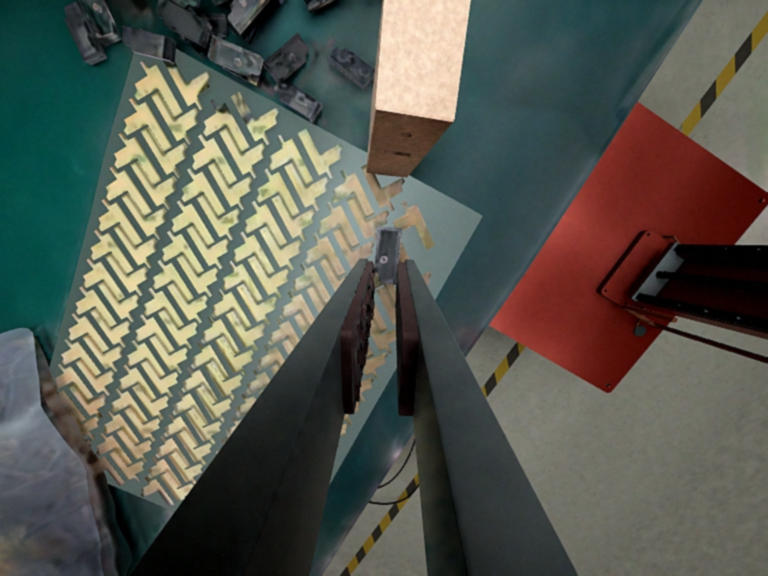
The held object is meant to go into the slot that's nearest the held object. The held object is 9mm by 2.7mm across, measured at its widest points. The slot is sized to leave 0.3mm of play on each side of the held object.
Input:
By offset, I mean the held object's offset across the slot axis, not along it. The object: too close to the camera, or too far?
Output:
Too close
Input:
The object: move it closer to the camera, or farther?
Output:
Farther
